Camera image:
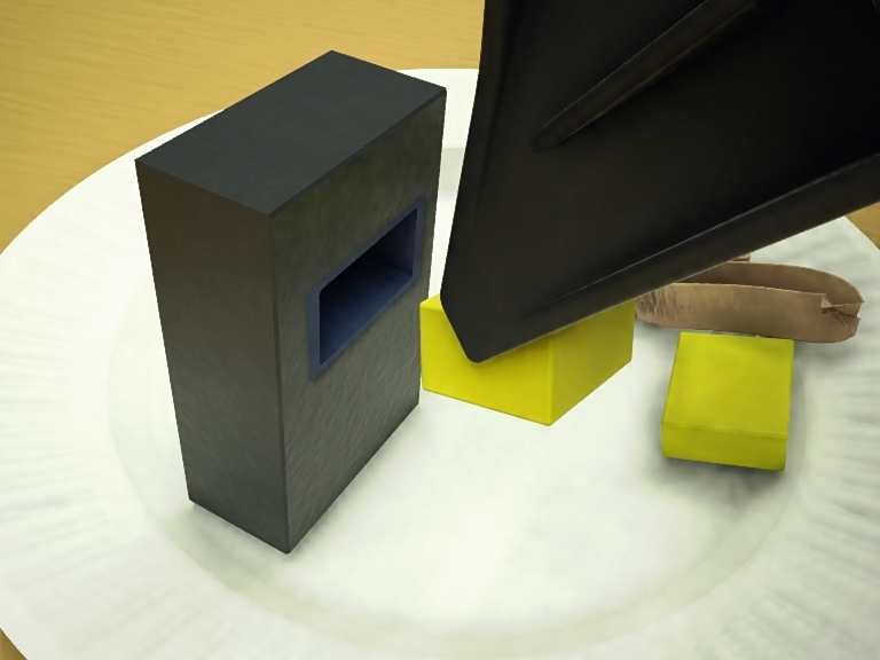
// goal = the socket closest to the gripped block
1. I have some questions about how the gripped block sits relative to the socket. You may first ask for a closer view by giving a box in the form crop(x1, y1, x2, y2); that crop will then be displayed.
crop(250, 110, 680, 540)
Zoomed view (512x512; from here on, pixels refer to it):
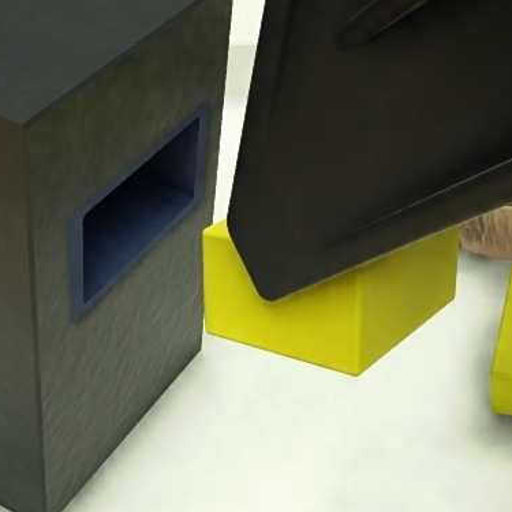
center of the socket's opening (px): (143, 207)
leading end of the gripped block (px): (262, 249)
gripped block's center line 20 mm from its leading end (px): (381, 277)
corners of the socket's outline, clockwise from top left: (82, 216), (199, 115), (193, 199), (83, 305)
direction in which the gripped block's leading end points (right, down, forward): [-0.82, -0.20, 0.54]
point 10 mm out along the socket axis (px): (199, 231)
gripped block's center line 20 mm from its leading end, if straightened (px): (384, 301)
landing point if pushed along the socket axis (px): (153, 203)
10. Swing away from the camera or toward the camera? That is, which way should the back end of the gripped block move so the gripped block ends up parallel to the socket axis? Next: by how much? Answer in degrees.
away, 14°
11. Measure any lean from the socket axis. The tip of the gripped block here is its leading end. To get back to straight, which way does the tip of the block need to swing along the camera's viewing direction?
Toward the camera
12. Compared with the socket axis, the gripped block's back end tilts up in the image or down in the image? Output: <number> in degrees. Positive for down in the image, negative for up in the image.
-8
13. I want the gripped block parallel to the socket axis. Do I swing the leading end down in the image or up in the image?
up
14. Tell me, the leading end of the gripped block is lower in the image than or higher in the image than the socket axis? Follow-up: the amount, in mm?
higher, 1.1 mm
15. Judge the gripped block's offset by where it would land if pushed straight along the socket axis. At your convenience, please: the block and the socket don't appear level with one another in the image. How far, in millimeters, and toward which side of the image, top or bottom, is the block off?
Toward the top, 1.1 mm
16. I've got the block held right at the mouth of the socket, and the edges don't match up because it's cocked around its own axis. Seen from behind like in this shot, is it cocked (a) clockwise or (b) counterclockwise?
a
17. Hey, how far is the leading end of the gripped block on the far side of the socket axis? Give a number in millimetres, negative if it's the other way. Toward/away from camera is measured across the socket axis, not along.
2.8
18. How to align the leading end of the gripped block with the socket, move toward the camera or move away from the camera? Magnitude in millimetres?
toward, 2.8 mm
